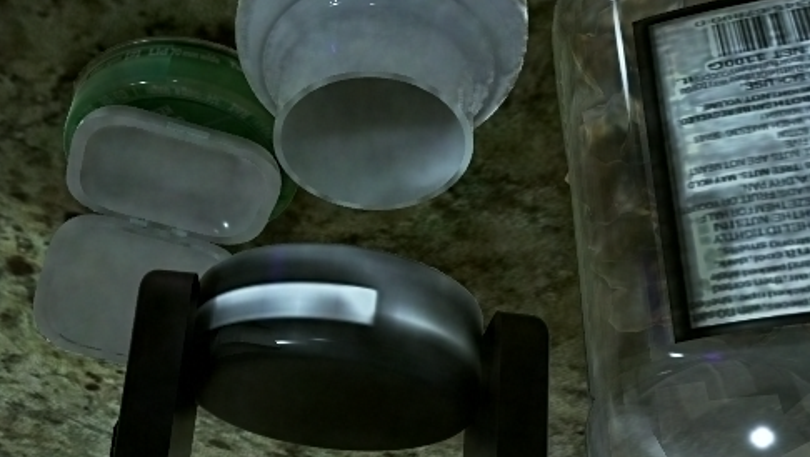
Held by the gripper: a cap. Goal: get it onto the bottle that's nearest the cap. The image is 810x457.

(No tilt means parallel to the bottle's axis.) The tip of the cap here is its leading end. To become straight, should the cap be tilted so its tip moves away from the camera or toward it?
It should be tilted so its tip moves away from the camera.
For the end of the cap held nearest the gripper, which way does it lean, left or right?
left
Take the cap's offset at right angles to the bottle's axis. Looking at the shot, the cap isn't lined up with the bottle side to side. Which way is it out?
Left
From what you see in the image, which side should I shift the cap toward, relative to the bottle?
The right
